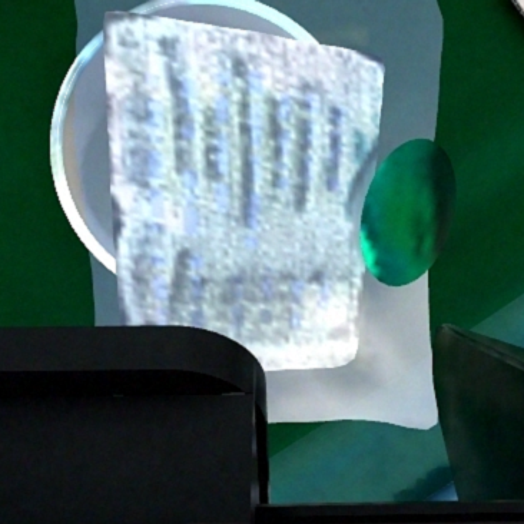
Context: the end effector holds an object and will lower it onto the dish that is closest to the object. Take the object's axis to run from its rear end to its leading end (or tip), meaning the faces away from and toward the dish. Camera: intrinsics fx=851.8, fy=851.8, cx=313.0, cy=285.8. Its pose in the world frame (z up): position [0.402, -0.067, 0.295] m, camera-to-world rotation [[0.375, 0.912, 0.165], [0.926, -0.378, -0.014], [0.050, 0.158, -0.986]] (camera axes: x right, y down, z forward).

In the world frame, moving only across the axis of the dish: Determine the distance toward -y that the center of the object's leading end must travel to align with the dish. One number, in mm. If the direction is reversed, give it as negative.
13.2
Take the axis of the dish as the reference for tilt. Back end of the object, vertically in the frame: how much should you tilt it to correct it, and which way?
8°, down
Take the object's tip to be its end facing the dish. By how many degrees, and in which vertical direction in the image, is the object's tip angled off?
8° down
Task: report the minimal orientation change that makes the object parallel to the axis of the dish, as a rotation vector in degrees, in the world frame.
[2, 7, 0]
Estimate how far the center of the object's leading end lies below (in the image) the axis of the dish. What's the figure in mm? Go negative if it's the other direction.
-1.1
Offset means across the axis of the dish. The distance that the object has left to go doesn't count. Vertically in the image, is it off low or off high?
High
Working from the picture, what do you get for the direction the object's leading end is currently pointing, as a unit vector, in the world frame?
[0.13, -0.04, -0.99]
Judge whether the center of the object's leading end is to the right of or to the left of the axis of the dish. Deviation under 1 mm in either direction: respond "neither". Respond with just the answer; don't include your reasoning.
Right
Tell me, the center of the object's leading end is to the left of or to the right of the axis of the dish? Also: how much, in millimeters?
13.8 mm right
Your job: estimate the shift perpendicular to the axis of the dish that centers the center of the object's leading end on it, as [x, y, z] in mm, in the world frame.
[-4.1, -13.2, 0.0]
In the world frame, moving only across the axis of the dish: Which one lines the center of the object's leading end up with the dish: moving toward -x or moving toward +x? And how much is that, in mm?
4.1 mm -x
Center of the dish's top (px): (206, 152)
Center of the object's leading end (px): (264, 147)
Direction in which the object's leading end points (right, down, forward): [-0.04, -0.02, 1.00]
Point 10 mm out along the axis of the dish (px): (203, 152)
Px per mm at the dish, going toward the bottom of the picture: 4.3
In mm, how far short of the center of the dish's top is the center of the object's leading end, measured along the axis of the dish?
Hard to tell when looking along the axis: probably 23 to 45 mm. A look from the side would settle it.
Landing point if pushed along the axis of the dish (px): (265, 147)
